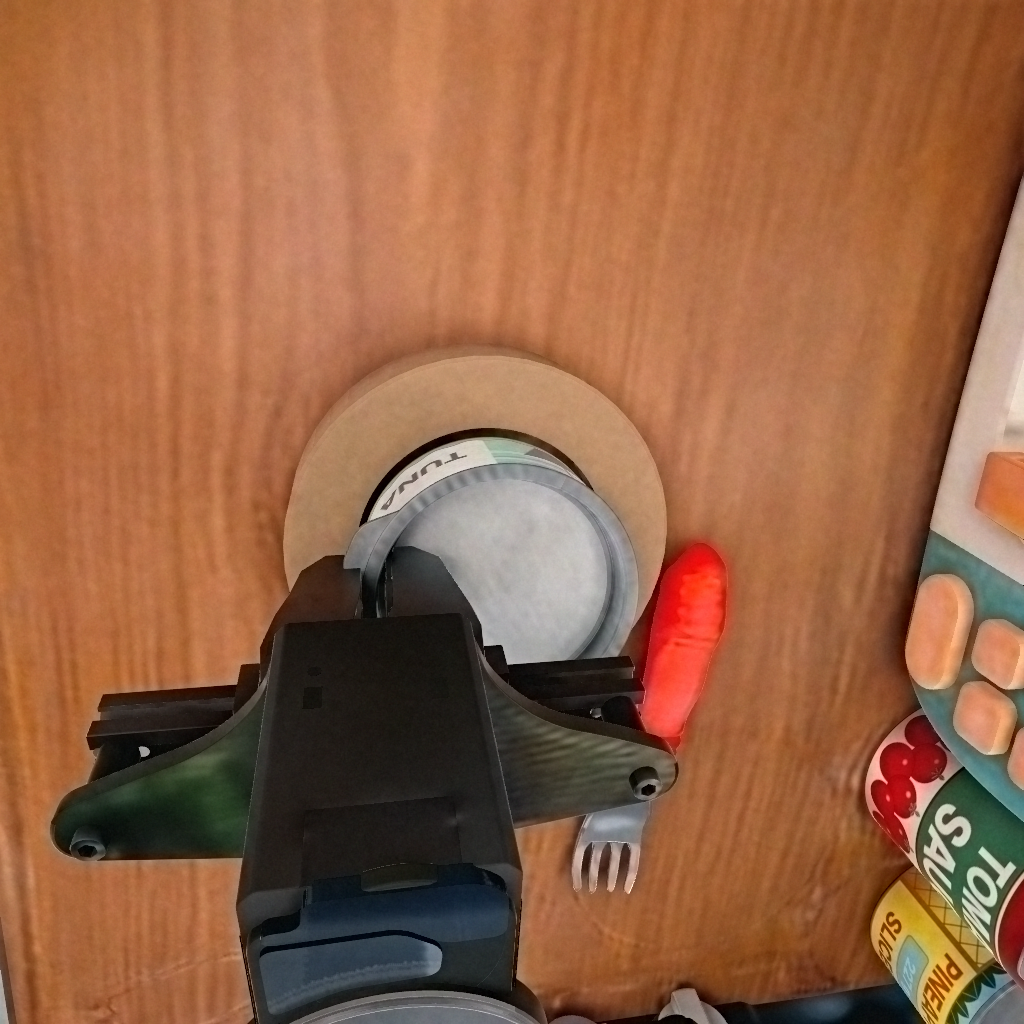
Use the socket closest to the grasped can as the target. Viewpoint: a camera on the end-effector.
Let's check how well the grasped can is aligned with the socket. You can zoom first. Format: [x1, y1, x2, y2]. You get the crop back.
[210, 280, 710, 780]
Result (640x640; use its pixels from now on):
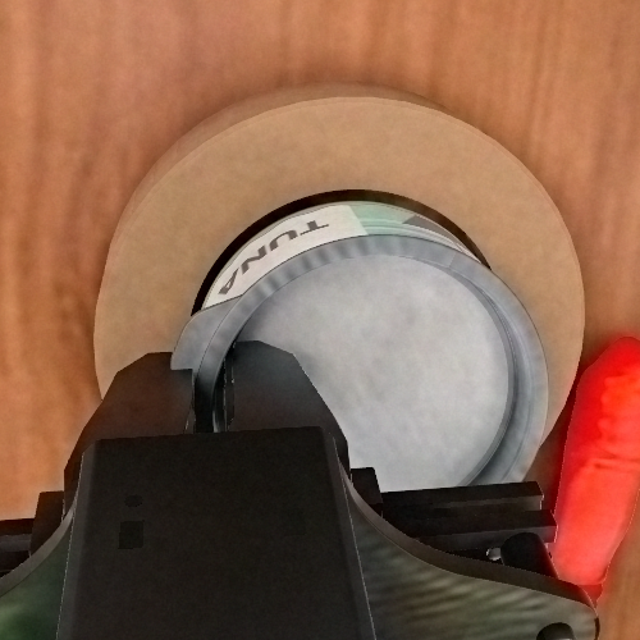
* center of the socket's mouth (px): [350, 345]
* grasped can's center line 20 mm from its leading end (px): [365, 385]
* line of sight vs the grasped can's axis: 22°
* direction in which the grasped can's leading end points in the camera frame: [-0.19, -0.30, 0.94]
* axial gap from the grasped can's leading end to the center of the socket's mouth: 2.4 mm
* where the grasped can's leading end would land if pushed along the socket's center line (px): [348, 346]
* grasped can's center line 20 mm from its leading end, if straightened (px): [365, 390]
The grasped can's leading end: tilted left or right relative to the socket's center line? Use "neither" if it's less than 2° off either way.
neither
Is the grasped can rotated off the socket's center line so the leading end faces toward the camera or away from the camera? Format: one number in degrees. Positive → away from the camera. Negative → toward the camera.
2
